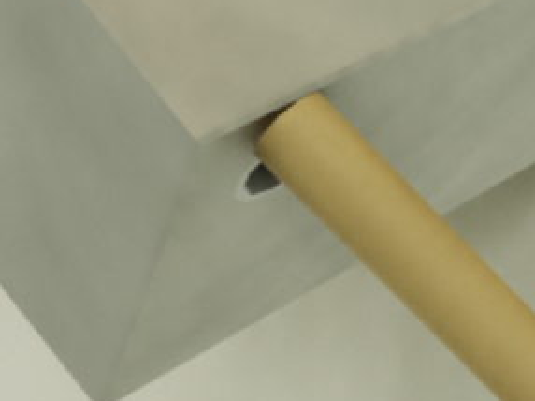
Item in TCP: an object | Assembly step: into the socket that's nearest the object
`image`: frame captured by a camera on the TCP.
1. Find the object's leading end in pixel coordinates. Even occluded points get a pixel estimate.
(288, 124)
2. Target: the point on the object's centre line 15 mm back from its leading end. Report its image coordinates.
(432, 270)
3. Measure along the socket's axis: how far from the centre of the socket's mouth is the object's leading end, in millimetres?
1 mm
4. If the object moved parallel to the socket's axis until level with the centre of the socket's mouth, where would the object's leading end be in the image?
(283, 118)
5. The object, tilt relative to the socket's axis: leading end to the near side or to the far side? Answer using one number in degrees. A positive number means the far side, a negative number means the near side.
-4
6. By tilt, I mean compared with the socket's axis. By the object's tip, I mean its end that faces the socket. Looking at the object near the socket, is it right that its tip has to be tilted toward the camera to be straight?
No
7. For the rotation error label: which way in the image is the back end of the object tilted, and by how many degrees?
Right, 5°
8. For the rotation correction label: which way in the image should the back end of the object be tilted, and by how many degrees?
Left, 5°
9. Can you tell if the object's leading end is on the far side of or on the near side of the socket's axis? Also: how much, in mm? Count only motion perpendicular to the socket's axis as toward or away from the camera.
near side, 8 mm
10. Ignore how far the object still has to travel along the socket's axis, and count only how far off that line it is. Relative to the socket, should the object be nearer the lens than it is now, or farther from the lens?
Farther
